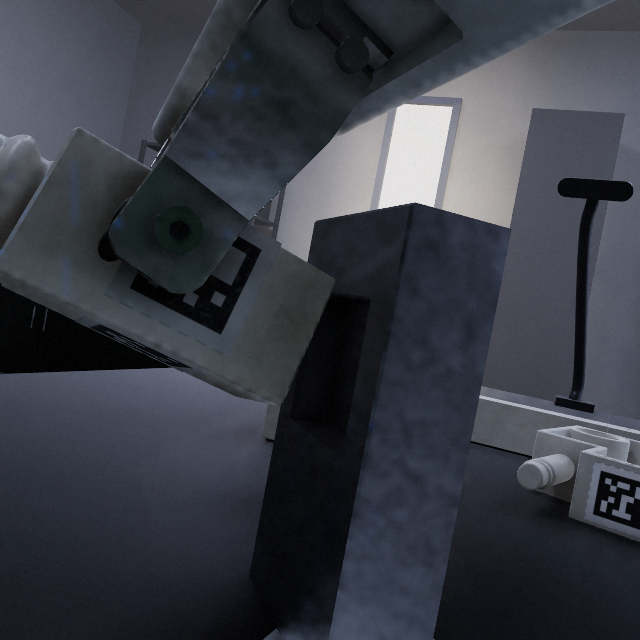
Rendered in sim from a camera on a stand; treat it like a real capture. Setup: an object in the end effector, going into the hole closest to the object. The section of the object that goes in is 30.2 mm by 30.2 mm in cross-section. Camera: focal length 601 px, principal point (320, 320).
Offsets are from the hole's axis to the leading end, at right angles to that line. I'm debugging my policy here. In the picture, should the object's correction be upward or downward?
Downward

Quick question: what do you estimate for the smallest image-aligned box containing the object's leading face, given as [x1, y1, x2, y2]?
[237, 279, 338, 407]

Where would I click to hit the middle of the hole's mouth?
(325, 364)

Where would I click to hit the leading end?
(284, 342)

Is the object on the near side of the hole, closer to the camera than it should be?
No

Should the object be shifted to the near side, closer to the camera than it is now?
Yes

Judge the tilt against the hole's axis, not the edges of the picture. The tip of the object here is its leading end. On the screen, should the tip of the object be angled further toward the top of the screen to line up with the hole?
Yes

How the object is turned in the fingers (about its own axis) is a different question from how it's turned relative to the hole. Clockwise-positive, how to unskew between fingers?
+9°

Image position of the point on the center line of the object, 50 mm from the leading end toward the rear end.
(79, 234)

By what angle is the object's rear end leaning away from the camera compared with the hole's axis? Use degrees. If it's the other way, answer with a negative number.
-2

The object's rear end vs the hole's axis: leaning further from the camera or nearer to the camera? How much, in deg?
nearer, 2°

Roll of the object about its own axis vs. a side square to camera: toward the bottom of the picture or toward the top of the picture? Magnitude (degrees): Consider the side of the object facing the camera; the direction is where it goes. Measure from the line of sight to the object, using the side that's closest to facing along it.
up, 11°

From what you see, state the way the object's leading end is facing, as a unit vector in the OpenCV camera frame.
[0.81, 0.45, 0.36]

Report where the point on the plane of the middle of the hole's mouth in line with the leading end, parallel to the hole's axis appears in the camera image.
(314, 347)

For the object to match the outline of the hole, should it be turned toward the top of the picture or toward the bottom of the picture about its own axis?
down

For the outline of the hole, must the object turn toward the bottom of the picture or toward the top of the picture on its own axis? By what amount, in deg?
down, 9°

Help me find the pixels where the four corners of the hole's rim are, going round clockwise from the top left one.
(313, 290), (371, 296), (341, 457), (289, 418)

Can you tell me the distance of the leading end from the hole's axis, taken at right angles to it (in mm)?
9.2 mm
